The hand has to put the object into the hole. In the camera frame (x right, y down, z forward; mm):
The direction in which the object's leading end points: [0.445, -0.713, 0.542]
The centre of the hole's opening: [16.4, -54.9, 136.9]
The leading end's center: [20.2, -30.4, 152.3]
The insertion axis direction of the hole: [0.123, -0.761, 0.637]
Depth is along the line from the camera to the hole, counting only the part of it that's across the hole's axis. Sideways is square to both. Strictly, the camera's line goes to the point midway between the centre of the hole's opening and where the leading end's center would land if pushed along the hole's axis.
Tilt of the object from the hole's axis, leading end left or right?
Right

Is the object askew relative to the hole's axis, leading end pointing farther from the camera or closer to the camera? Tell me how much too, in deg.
2° closer

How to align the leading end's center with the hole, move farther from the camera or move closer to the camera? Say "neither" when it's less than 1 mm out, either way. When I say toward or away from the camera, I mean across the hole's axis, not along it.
Closer

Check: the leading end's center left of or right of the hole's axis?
Right
